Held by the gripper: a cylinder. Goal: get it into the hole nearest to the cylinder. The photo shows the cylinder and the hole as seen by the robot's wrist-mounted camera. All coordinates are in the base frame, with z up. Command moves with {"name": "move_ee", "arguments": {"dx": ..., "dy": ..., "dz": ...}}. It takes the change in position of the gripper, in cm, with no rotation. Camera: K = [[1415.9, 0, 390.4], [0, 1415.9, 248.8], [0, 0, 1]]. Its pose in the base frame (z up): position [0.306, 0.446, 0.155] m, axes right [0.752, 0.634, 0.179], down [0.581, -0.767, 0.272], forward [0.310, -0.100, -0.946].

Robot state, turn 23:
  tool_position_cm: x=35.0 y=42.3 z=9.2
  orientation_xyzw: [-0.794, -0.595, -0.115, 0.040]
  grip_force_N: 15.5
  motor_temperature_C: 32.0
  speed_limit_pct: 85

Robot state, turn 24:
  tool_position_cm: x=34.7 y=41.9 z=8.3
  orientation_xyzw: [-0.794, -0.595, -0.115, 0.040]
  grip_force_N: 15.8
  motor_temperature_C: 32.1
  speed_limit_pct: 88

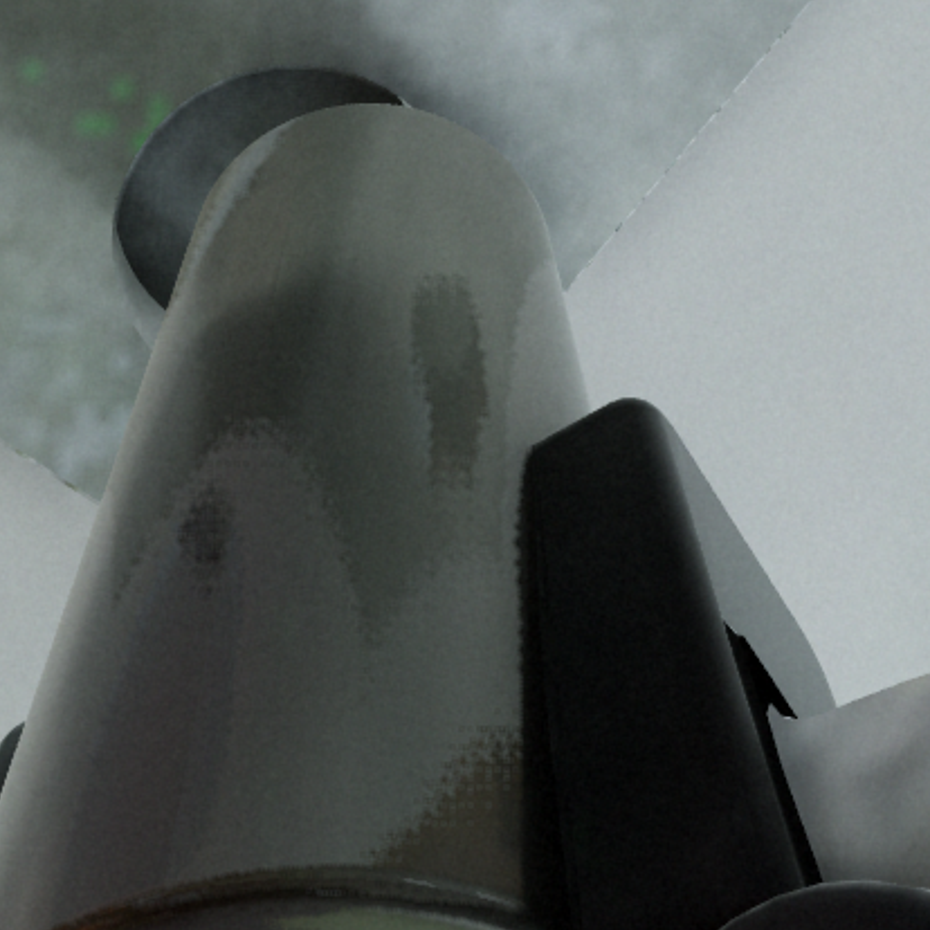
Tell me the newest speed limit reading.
88%

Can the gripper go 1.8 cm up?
{"name": "move_ee", "arguments": {"dx": 0.0, "dy": 0.0, "dz": 1.8}}

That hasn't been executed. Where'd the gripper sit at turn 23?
x=35.0 y=42.3 z=9.2
